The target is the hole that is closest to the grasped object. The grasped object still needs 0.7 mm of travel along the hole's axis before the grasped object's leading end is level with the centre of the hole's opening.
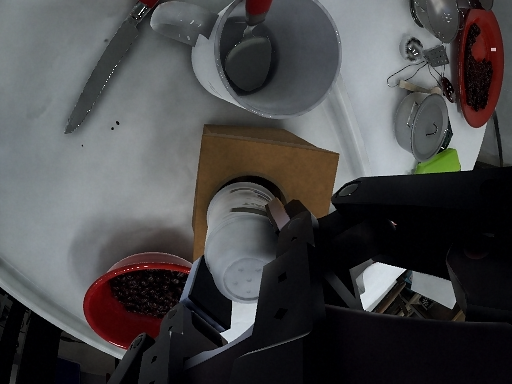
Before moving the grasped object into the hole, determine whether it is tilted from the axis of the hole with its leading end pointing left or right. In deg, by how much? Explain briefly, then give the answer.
Leading end at (244, 218)
50 mm back along its center line: (247, 253)
If it were straight, that would be at (245, 256)
The difference has a component of 1.3 px right
At about 2.23 px/mm, that's 1.3 / 2.23 = 0.6 mm
Its rear end leans asin(0.6 / 50) = 1° that way, so its leading end points left
Answer: left, 1 degree
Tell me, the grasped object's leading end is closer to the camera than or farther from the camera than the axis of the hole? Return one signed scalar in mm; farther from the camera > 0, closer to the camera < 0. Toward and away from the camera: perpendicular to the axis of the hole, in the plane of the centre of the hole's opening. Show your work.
Leading end at (244, 218), hole at (249, 214)
Gap along the axis ≈ 0.7 mm
Pushed straight in, it lands at (244, 217)
Its miss has a component of 3.4 px farther from the camera
Scale that way ≈ 1.49 px/mm
Offset = 3.4 / 1.49 = 2.3 mm
Answer: 2.3
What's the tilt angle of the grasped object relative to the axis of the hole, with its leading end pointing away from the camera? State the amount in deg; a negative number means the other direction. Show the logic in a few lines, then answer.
If it were straight, the grasped object would be seen about 20° from end-on
It's seen about 19° from end-on
Its rear end leans 20 - 19 = 1° closer to the camera, so its leading end points farther from the camera
Answer: 1
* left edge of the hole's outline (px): (210, 216)
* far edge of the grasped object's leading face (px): (246, 251)
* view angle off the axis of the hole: 19 degrees
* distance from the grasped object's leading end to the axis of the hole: 4.1 mm
